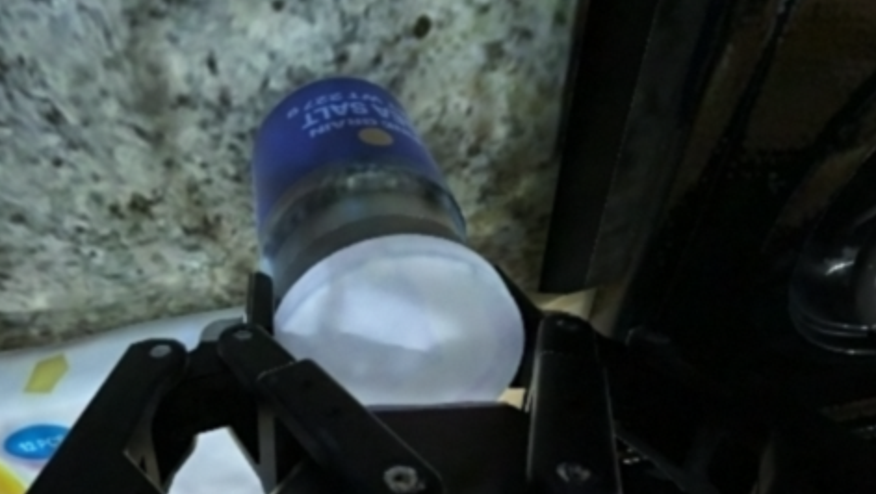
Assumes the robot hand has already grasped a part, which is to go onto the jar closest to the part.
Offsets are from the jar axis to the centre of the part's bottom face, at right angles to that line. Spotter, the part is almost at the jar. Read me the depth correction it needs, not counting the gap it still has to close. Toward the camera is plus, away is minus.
+3 mm

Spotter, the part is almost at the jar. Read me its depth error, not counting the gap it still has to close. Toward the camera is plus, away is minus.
-3 mm

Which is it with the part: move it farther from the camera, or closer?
Move it closer to the camera, 3 mm.

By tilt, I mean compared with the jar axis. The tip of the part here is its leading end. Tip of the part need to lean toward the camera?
Yes

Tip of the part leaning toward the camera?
No
